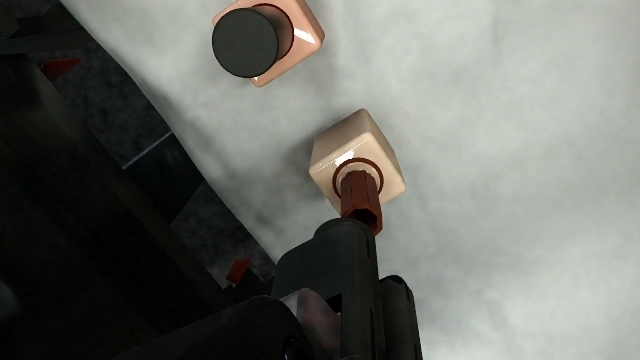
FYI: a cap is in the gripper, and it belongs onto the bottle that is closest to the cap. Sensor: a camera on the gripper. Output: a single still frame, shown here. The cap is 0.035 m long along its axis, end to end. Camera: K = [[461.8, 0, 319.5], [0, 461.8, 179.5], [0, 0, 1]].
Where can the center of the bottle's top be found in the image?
(361, 222)
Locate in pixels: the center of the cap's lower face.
(343, 241)
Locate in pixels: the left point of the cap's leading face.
(312, 242)
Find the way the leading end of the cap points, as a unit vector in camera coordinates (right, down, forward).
[0.04, -0.56, 0.83]
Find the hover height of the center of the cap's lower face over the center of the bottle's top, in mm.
10.9
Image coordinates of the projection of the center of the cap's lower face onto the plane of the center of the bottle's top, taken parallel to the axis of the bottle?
(343, 223)
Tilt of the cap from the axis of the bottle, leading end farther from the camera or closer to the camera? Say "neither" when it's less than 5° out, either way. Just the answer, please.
closer
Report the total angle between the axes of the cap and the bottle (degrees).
12.3
